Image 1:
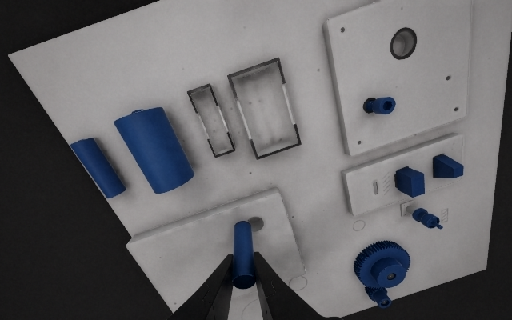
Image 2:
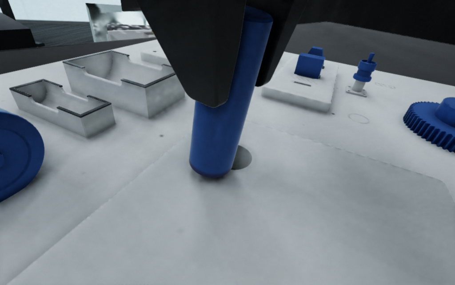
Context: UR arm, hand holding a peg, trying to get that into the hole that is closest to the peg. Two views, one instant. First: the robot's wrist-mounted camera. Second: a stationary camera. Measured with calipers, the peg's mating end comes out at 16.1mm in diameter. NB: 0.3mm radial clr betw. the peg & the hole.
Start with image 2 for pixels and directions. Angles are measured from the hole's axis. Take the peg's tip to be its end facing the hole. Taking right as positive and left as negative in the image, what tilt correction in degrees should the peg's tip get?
5°
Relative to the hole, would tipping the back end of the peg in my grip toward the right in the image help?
No
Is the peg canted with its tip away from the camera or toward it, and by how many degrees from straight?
Tip away from the camera, 5°
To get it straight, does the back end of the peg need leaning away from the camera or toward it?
Away from the camera
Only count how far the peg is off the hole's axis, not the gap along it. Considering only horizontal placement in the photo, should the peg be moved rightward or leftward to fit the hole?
It should be moved rightward.
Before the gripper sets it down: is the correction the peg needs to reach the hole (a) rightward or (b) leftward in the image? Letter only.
a
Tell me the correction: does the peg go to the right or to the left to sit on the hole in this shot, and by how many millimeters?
To the right, 7.7 millimeters
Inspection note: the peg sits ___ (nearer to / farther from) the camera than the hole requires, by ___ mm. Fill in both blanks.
Nearer to, 8.8 mm
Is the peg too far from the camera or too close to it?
Too close to the camera, by 8.8 mm.
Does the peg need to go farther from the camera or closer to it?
Farther from the camera, by 8.8 mm.
